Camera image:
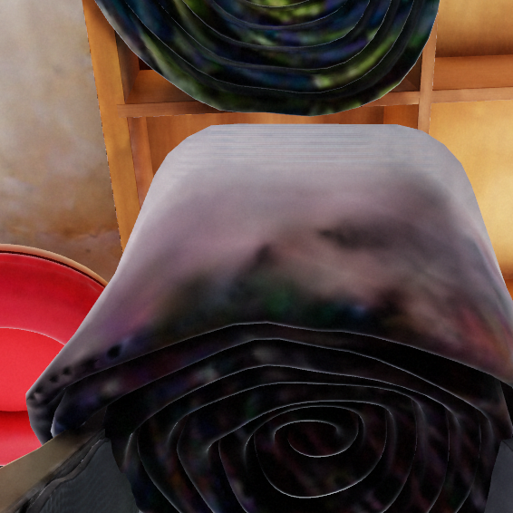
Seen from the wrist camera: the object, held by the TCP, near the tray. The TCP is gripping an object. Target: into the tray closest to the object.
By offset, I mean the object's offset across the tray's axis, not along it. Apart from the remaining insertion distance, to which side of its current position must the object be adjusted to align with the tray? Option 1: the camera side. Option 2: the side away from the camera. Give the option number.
2

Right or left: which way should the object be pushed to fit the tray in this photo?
It should be pushed to the left.

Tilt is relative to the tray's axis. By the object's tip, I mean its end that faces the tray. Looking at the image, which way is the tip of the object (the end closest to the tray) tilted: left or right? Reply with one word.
right

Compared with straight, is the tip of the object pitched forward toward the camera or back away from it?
The tip is pitched forward toward the camera.

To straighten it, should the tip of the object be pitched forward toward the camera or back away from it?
The tip should be pitched back away from the camera.
